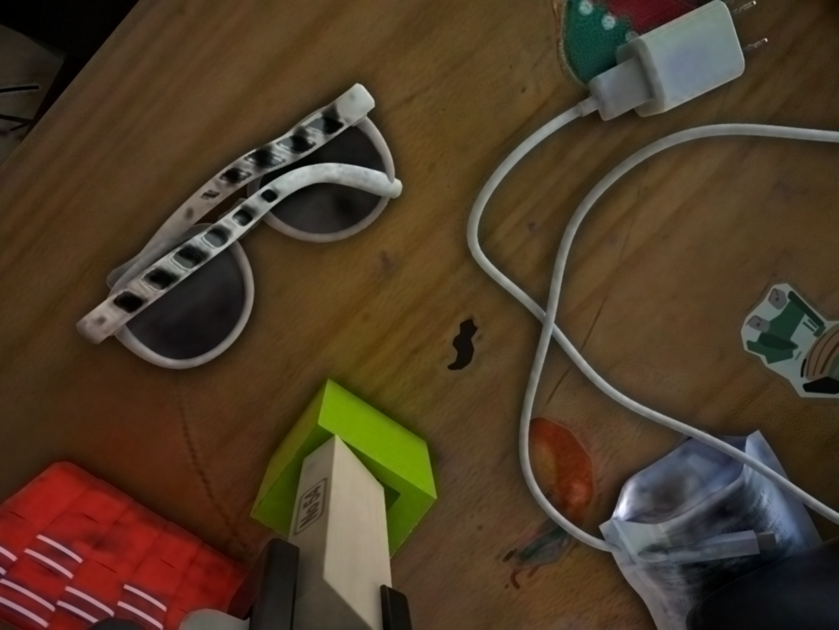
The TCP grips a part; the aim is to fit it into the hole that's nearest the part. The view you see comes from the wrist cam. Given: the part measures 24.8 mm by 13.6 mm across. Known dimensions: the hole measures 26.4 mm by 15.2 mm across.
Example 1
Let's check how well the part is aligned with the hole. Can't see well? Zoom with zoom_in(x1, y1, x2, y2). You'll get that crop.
zoom_in(110, 270, 470, 630)
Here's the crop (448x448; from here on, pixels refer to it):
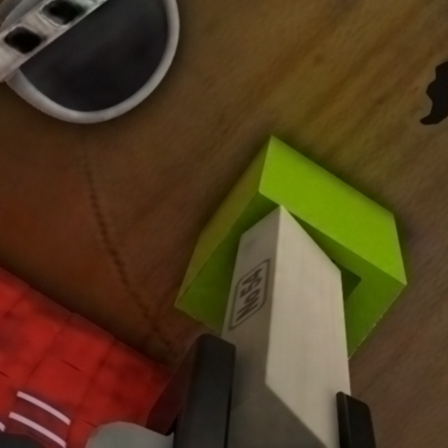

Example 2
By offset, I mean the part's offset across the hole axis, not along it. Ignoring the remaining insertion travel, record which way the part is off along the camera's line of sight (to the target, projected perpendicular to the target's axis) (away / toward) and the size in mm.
Toward, 6 mm

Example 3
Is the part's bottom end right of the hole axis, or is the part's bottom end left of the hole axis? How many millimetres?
left, 4 mm

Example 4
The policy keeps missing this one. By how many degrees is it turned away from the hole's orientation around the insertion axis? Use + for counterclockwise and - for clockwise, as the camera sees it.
-17°

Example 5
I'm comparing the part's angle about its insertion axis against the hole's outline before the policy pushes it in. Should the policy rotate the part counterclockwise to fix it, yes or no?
Yes.

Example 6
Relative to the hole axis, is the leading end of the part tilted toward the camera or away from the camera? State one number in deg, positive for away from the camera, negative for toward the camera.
0

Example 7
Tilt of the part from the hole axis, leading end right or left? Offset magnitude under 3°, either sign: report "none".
none

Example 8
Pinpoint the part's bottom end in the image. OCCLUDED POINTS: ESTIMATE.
x=291, y=253

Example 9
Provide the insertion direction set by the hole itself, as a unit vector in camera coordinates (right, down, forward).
[-0.07, -0.22, 0.97]

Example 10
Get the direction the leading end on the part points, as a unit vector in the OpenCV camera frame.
[-0.09, -0.21, 0.97]

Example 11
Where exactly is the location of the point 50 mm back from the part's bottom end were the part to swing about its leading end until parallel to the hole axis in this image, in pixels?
x=279, y=369

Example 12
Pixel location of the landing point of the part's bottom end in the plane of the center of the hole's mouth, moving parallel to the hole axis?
x=291, y=252

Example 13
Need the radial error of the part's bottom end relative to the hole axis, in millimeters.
7 mm
